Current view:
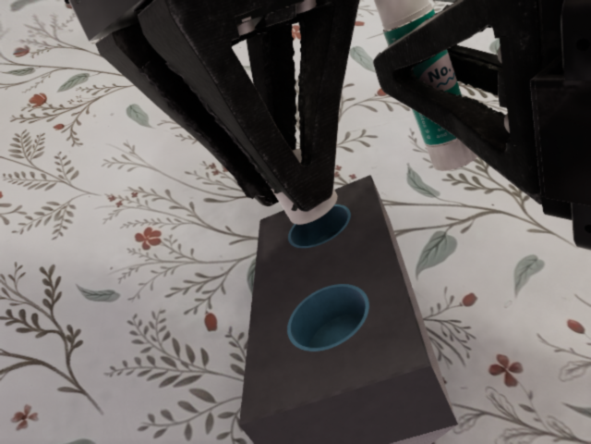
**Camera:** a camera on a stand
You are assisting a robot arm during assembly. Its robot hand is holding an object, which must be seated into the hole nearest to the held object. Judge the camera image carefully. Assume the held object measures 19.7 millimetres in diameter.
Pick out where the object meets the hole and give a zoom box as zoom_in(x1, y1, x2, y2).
zoom_in(270, 170, 380, 280)
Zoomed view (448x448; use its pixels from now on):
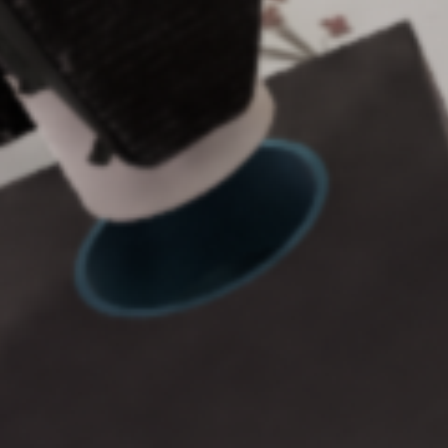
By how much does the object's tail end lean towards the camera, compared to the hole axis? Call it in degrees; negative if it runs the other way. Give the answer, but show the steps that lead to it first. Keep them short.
If it were straight, the object would be seen about 62° from end-on
It's seen about 64° from end-on
Its tail end leans 64 - 62 = 2° further from the camera, so its leading end points nearer to the camera
So: -2
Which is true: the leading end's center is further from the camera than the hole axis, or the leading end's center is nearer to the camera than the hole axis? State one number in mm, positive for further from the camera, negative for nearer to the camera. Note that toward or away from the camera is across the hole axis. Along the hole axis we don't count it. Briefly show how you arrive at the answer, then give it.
Leading end at [178, 151], hole at [198, 224]
Gap along the axis ≈ 7.1 mm
Pushed straight in, it lands at [208, 212]
Its miss has a component of 6.5 px further from the camera
Scale that way ≈ 5.37 px/mm
Offset = 6.5 / 5.37 = 1.2 mm
So: 1.2
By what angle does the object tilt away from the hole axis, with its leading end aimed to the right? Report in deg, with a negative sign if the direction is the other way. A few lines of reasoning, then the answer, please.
Leading end at [178, 151]
10 mm back along its center line: [127, 64]
If it were straight, that would be at [133, 63]
The difference has a component of 5.6 px to the left
At about 11.15 px/mm, that's 5.6 / 11.15 = 0.5 mm
Its tail end leans asin(0.5 / 10) = 3° that way, so its leading end points to the right
So: 3
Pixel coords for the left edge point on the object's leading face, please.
[85, 205]
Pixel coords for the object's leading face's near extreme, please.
[200, 195]
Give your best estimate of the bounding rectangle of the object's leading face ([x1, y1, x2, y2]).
[84, 86, 274, 221]
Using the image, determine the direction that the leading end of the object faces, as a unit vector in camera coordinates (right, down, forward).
[0.47, 0.77, 0.44]
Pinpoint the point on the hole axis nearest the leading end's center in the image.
[167, 164]
